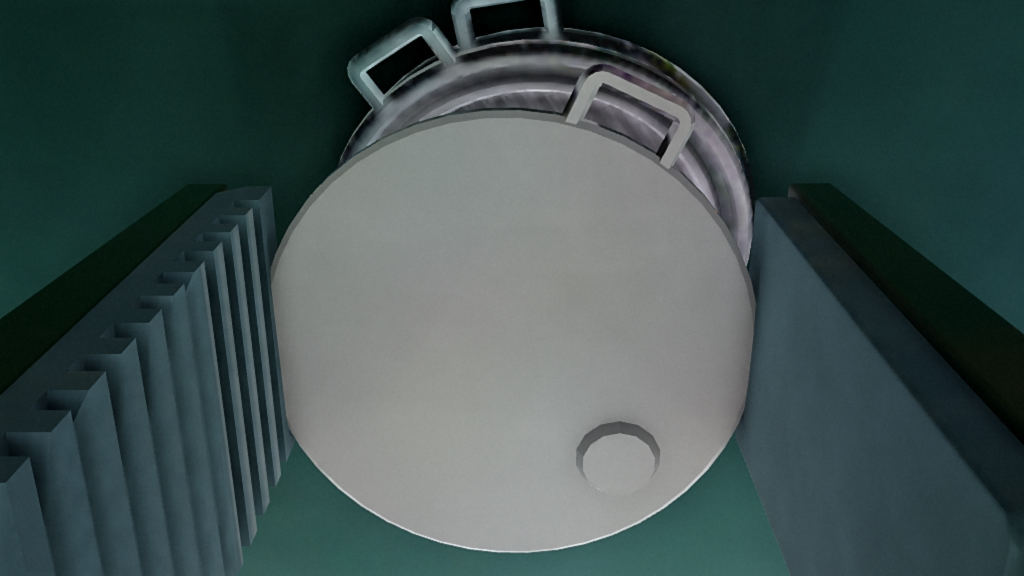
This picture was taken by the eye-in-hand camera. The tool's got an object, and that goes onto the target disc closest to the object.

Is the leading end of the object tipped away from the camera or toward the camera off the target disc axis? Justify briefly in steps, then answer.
If it were straight, the object would be seen about 39° from end-on
It's seen about 26° from end-on
Its tail end leans 39 - 26 = 13° toward the camera, so its leading end points away from the camera
Final answer: away
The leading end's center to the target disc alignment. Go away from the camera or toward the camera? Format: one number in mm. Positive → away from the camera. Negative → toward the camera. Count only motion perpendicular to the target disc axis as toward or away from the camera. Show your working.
Leading end at (519, 325), target disc at (527, 230)
Gap along the axis ≈ 15.3 mm
Pushed straight on, it lands at (525, 228)
Its miss has a component of 1.4 px toward the camera
Scale that way ≈ 8.53 px/mm
Offset = 1.4 / 8.53 = 0.2 mm
Final answer: 0.2
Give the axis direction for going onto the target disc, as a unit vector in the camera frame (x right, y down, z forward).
[0.04, -0.59, 0.80]
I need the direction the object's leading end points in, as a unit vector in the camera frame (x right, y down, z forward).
[0.04, -0.41, 0.91]
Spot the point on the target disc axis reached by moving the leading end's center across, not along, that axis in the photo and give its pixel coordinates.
(522, 327)
